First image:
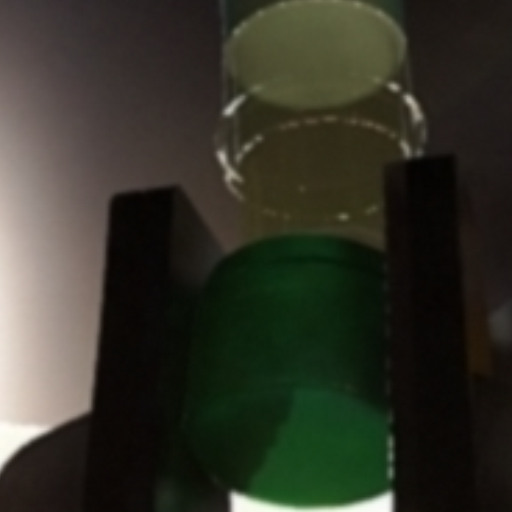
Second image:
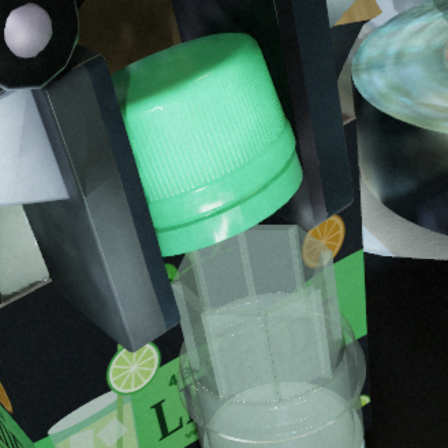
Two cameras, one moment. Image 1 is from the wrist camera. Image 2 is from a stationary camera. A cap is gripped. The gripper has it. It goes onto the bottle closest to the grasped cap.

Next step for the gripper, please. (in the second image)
Swing the cap's back end 10 degrees right and 10 degrees to the near side, pivoting on its leading end. Move the cap 3.8 mm right and 4.2 mm to the near side. Then slide it straight on.
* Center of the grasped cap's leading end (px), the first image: (313, 308)
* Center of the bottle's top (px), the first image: (329, 268)
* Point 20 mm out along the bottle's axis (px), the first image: (340, 430)
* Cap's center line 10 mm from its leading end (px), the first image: (307, 383)
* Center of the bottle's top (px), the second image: (250, 267)
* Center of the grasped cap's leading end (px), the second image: (208, 206)
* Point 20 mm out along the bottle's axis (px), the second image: (225, 129)
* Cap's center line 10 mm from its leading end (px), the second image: (180, 136)
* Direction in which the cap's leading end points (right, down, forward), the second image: [0.39, 0.83, 0.39]
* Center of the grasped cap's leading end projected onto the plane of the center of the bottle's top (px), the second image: (218, 255)
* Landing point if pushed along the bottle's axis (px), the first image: (309, 248)
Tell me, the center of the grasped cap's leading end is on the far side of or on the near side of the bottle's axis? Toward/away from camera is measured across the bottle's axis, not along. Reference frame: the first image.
Near side
